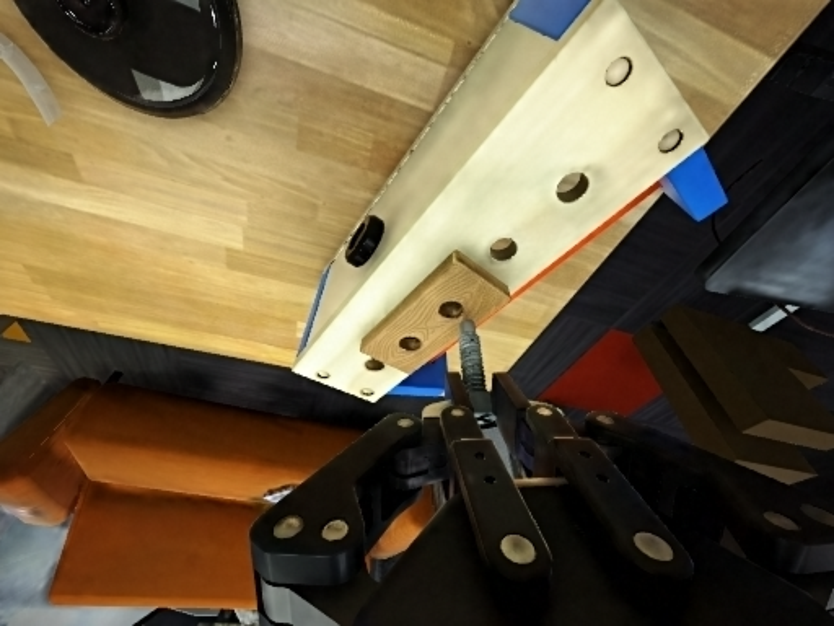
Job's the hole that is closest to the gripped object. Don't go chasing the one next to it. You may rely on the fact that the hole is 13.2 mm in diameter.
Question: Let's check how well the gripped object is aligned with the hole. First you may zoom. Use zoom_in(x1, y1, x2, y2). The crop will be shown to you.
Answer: zoom_in(400, 250, 570, 420)
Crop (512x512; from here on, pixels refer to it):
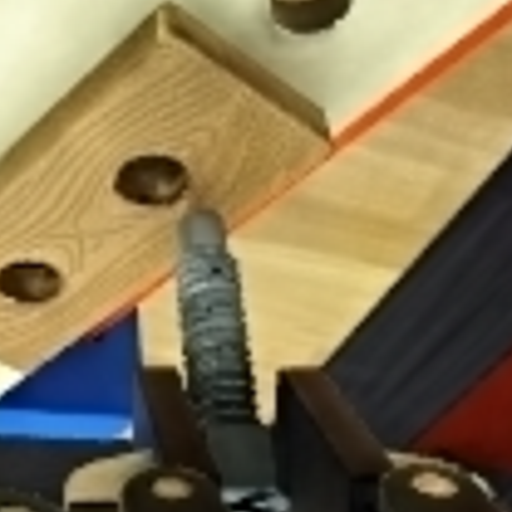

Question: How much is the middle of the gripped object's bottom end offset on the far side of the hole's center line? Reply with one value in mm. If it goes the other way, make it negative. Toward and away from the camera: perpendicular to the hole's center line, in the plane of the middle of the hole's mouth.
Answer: 6.8

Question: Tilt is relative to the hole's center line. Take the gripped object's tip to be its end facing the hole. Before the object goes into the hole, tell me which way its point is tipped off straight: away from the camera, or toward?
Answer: Toward

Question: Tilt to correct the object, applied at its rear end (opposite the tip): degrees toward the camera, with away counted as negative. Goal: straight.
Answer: 11°
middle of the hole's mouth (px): (152, 182)
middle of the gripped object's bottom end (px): (200, 221)
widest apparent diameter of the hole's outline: 74 px
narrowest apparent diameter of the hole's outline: 51 px
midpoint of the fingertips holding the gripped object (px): (225, 426)
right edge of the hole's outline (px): (188, 178)
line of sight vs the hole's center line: 44°
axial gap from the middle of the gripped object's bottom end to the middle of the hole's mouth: 4.7 mm
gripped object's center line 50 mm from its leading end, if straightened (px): (234, 466)
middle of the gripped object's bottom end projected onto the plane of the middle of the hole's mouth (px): (197, 203)
